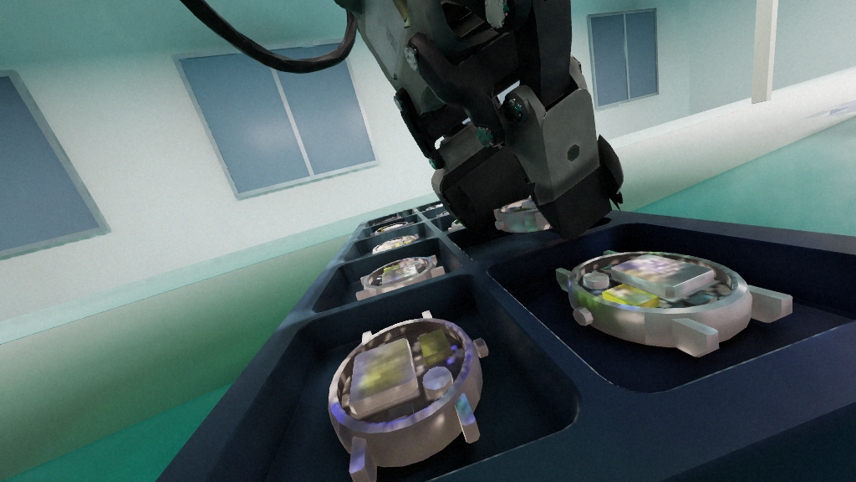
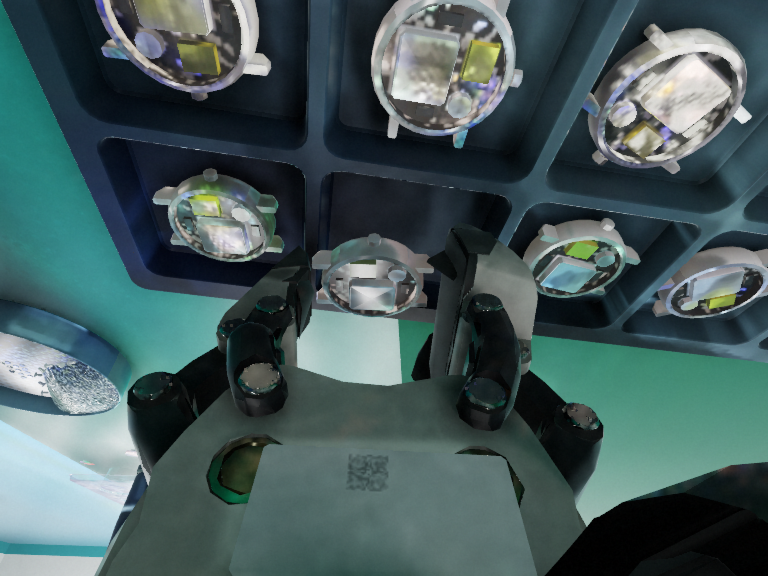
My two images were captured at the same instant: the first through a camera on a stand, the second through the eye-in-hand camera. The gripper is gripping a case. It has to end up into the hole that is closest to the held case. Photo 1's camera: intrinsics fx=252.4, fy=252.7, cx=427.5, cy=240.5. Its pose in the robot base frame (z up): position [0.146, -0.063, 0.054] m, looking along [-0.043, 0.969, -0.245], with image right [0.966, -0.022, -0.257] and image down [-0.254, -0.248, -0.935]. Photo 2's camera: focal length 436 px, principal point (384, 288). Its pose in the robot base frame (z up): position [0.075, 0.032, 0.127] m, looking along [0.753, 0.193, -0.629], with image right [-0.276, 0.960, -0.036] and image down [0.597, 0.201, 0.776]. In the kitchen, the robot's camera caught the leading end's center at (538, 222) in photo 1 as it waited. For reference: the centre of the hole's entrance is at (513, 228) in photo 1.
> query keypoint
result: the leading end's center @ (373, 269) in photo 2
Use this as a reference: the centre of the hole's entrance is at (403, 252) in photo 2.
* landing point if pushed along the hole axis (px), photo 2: (373, 263)
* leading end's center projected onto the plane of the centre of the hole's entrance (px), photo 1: (538, 227)
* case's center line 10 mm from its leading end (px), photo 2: (372, 289)
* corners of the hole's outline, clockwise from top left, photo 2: (322, 169), (516, 198), (460, 312), (316, 294)
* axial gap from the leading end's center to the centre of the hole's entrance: 0.26 cm
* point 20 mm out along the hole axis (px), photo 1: (507, 191)
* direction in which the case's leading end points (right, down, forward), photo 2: [0.01, -0.78, 0.63]
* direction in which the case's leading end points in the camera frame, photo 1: [0.26, 0.94, 0.22]
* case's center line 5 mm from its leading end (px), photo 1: (536, 212)
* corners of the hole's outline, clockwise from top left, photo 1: (445, 234), (536, 207), (618, 220), (477, 263)
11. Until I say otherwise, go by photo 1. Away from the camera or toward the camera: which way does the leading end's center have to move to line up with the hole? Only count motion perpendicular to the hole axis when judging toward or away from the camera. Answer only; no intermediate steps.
away
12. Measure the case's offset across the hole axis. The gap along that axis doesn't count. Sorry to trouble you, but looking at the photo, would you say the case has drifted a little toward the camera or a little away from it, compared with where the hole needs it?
toward
